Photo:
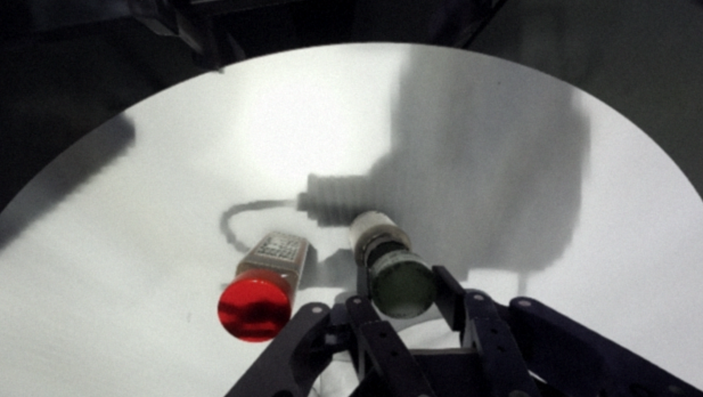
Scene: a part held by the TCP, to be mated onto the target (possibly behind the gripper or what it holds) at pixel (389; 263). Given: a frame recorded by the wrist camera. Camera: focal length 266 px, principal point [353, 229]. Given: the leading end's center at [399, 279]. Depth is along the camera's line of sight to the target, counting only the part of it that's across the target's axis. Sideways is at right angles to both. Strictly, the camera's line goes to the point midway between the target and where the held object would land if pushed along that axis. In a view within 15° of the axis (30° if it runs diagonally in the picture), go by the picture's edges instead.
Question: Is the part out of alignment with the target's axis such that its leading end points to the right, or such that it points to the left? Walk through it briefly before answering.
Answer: Leading end at [399, 279]
10 mm back along its center line: [403, 287]
If it were straight, that would be at [404, 286]
The difference has a component of 1.6 px to the left
At about 1.69 px/mm, that's 1.6 / 1.69 = 0.9 mm
Its back end leans asin(0.9 / 10) = 5° that way, so its leading end points to the right
Answer: right

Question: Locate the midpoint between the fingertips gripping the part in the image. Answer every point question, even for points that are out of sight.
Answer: [398, 278]

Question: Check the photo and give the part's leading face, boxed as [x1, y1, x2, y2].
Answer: [368, 250, 431, 306]

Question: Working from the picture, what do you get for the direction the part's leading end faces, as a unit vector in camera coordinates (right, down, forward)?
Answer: [-0.02, -0.30, 0.95]

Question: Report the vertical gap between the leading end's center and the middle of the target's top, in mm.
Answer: 22.5 mm

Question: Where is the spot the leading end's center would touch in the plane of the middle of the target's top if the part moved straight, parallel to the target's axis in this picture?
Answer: [391, 265]
